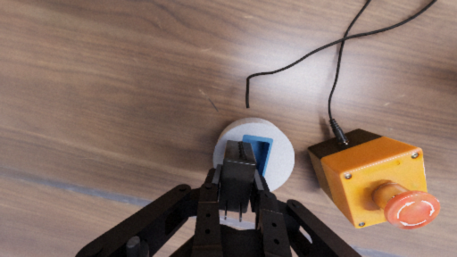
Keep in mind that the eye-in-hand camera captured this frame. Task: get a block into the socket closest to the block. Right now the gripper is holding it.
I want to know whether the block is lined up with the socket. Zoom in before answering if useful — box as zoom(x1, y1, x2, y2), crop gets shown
zoom(170, 110, 280, 220)
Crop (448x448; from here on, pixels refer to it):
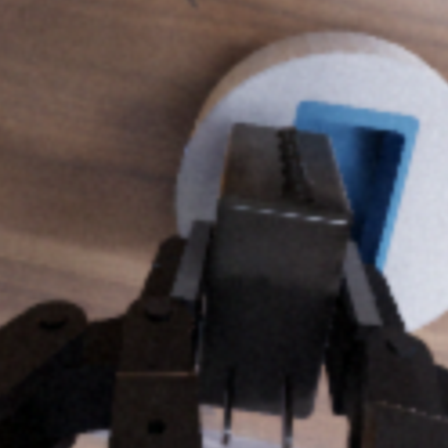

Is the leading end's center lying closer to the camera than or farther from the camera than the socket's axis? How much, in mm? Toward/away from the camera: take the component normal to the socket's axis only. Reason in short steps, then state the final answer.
Leading end at [268, 211], socket at [337, 212]
Gap along the axis ≈ 4.5 mm
Pushed straight in, it lands at [268, 204]
Its miss has a component of 14.0 px closer to the camera
Scale that way ≈ 2.89 px/mm
Offset = 14.0 / 2.89 = 4.8 mm
=> Closer, 4.8 mm

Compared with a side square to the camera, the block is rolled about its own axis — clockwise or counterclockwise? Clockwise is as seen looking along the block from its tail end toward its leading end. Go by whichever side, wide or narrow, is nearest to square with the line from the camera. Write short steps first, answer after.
Across its leading end, its midline runs from [221, 205] to [315, 217]
Square to the camera, that would run from [220, 210] to [315, 212]
So it's rolled about 8° clockwise
=> Clockwise

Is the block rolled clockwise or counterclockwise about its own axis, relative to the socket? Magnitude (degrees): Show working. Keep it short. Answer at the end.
Across its leading end, its midline runs from [221, 205] to [315, 217]
Matched to the socket, that would run from [221, 204] to [314, 218]
So it's rolled about 1° counterclockwise
=> Counterclockwise, 1°

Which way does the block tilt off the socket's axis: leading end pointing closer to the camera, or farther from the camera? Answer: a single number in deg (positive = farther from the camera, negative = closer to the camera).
-1
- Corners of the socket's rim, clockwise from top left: [304, 117], [407, 133], [367, 298], [274, 283]
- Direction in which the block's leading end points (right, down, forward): [0.05, -0.29, 0.96]
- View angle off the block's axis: 31°
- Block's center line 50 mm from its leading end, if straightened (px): [266, 331]
